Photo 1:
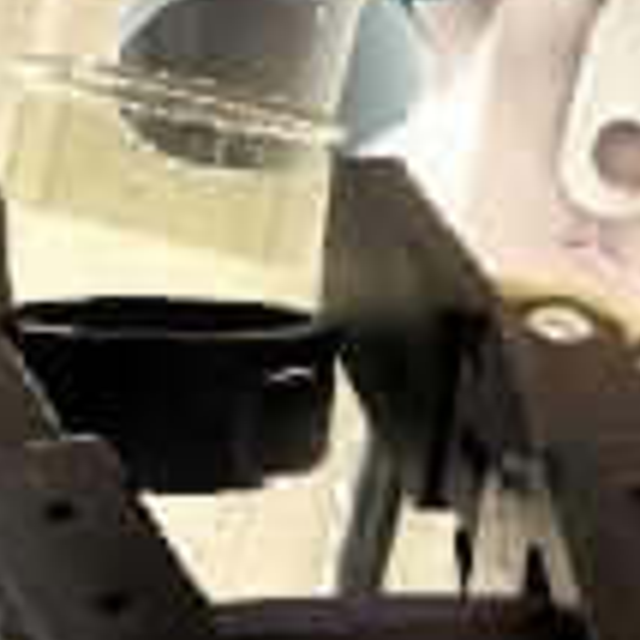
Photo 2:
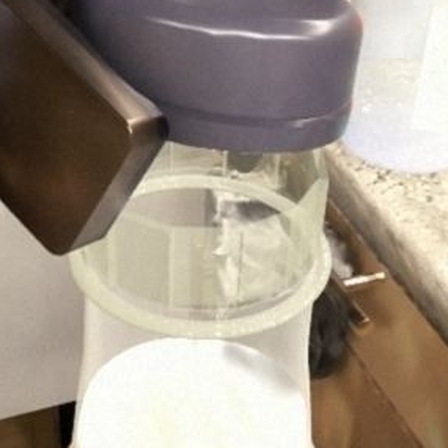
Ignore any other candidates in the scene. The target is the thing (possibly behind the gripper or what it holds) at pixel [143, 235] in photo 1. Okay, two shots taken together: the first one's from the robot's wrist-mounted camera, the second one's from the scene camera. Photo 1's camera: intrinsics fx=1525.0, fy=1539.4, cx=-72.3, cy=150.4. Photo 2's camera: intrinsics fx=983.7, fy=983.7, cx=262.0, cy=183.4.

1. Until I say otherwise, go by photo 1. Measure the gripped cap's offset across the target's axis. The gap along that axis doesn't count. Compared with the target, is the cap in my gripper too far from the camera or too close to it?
It's too close to the camera.
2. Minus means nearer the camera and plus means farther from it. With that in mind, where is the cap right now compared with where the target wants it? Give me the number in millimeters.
-2.0 mm
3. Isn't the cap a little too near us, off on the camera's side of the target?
Yes
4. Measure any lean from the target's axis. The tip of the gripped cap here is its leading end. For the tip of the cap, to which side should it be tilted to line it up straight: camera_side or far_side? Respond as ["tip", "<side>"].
["tip", "far_side"]
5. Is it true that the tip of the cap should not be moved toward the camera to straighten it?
Yes
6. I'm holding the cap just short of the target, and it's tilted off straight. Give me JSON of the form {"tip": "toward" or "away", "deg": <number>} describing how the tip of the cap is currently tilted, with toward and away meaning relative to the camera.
{"tip": "toward", "deg": 3}
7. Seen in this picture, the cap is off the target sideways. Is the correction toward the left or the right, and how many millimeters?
Toward the left, 3.4 mm
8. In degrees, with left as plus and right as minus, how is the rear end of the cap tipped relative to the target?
-12°
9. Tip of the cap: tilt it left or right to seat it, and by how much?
Right by 12°
